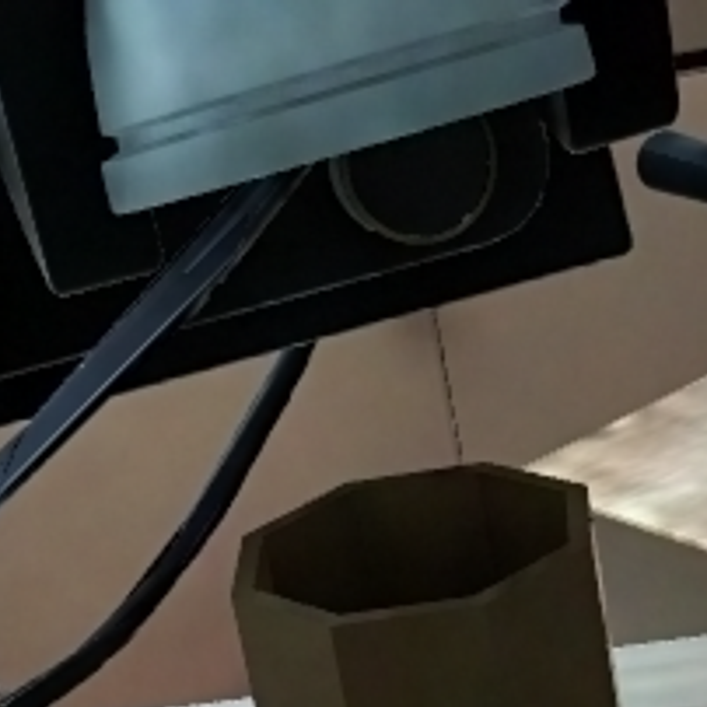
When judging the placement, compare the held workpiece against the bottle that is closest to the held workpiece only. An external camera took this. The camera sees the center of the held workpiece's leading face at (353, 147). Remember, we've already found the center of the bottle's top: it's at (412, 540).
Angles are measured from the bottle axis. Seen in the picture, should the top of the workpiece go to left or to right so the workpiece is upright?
right
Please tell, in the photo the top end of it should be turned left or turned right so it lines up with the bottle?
right
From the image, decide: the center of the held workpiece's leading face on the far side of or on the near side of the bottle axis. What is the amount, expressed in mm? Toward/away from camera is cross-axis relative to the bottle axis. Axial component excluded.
Near side, 1.7 mm
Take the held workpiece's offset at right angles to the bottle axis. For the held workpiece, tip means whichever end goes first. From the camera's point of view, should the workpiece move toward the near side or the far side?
Toward the far side.
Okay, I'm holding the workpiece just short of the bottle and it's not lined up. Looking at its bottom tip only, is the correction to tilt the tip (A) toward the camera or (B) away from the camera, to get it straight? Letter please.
B
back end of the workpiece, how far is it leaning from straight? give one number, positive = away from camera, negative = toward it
+14°
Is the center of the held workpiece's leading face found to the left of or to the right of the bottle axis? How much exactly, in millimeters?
Right, 0.8 mm
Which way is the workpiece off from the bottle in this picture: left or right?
right
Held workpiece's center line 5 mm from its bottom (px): (330, 65)
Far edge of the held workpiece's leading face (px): (357, 143)
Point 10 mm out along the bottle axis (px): (385, 396)
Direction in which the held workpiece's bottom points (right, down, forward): [0.28, 0.95, 0.15]
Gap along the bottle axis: 26.6 mm
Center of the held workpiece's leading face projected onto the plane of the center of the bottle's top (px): (425, 548)
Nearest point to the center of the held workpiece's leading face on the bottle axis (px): (339, 142)
